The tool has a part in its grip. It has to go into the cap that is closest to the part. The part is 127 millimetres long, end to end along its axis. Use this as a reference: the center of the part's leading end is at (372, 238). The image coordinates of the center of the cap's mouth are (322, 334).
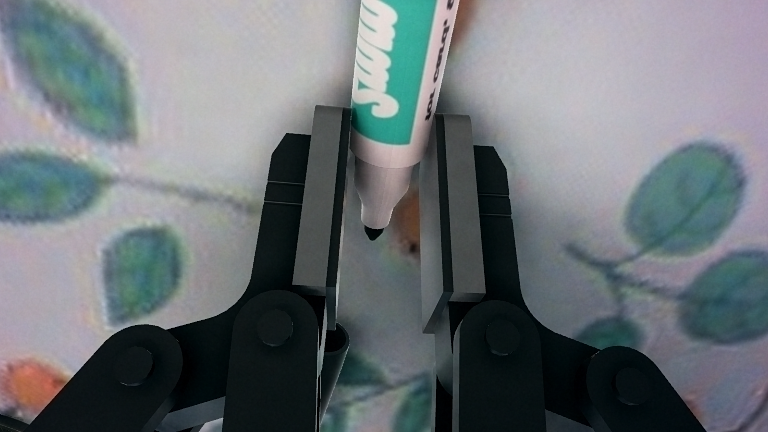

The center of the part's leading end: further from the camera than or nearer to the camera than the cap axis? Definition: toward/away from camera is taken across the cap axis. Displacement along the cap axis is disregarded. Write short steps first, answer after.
Leading end at (372, 238), cap at (322, 334)
Gap along the axis ≈ 33.5 mm
Pushed straight in, it lands at (337, 345)
Its miss has a component of 5.5 px nearer to the camera
Scale that way ≈ 2.51 px/mm
Offset = 5.5 / 2.51 = 2.2 mm
Answer: Nearer
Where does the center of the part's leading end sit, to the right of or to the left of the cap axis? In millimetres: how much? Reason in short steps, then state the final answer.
Leading end at (372, 238), cap at (322, 334)
Gap along the axis ≈ 33.5 mm
Pushed straight in, it lands at (337, 345)
Its miss has a component of 17.6 px to the right
Scale that way ≈ 3.79 px/mm
Offset = 17.6 / 3.79 = 4.6 mm
Answer: 4.6 mm right
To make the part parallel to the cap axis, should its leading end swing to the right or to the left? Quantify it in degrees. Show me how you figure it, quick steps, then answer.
Leading end at (372, 238)
50 mm back along its center line: (404, 32)
If it were straight, that would be at (441, 23)
The difference has a component of 32.0 px to the left
At about 5.43 px/mm, that's 32.0 / 5.43 = 5.9 mm
Its back end leans asin(5.9 / 50) = 7° that way, so its leading end points to the right
Answer: 7° left
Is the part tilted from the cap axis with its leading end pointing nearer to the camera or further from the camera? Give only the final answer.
Further
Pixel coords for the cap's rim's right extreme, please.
(345, 342)
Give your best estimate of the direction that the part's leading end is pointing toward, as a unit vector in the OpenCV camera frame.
[-0.13, 0.74, 0.66]
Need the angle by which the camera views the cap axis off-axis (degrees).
50
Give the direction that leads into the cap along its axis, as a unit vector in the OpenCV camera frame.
[-0.28, 0.85, 0.44]
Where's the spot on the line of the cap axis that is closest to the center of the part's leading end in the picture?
(354, 228)
